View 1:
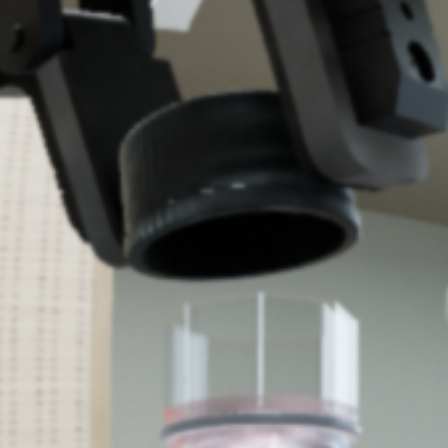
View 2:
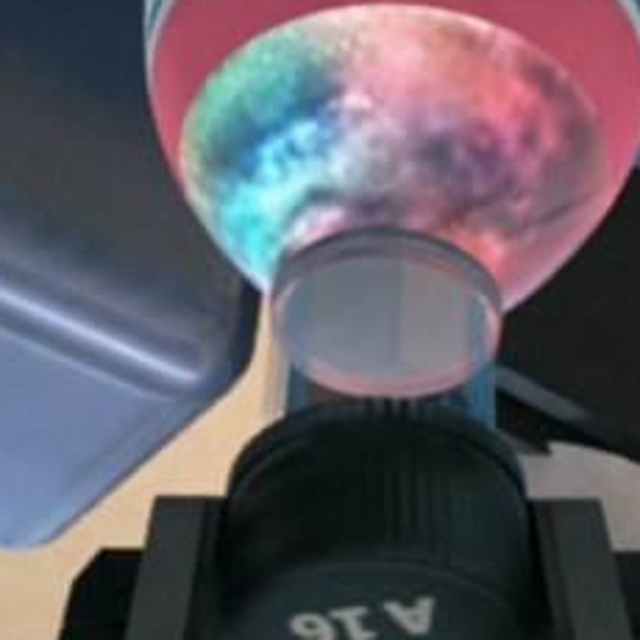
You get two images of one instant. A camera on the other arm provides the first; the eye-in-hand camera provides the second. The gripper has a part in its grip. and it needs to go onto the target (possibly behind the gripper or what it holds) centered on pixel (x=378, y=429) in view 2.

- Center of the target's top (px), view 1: (260, 320)
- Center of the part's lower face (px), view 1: (243, 247)
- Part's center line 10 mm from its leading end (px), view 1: (236, 186)
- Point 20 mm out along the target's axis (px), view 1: (262, 196)
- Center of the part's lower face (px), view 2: (376, 495)
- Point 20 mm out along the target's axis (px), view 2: (367, 590)
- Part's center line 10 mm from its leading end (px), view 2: (376, 574)
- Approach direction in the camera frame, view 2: [0.06, -0.84, 0.54]
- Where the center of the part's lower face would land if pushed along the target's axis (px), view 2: (381, 412)
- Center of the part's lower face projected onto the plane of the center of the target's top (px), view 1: (242, 315)
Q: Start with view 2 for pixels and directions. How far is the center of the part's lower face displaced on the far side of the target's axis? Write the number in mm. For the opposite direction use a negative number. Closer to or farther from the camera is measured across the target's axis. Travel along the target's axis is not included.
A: -3.3
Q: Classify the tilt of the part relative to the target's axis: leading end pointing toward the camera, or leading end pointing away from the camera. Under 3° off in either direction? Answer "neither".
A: Away
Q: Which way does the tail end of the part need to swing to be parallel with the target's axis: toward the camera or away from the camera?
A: Away
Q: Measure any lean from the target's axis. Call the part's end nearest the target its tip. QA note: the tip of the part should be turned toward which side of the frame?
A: Right
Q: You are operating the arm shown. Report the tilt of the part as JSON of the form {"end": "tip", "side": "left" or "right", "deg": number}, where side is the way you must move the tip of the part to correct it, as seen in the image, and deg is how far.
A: {"end": "tip", "side": "right", "deg": 3}
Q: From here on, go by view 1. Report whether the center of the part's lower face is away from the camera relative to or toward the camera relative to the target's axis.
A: Toward
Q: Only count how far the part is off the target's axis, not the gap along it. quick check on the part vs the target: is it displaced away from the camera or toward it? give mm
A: toward the camera, 2.4 mm
